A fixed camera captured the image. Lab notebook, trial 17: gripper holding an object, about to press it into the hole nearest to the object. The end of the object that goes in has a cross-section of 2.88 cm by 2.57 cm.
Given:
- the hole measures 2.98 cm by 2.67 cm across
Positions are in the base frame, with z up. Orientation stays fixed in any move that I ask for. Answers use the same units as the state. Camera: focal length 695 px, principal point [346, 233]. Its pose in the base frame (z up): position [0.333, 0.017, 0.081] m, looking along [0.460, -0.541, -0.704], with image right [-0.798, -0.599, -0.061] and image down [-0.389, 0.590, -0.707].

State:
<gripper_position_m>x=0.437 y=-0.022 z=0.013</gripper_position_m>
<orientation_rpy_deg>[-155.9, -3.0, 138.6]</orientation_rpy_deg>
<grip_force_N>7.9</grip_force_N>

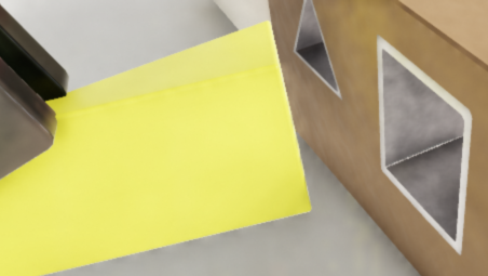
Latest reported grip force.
7.9 N

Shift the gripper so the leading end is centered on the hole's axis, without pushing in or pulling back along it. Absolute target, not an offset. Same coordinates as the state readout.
x=0.426 y=-0.017 z=0.004

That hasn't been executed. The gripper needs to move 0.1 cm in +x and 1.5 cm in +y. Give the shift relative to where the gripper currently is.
x=0.001 y=0.015 z=0.000
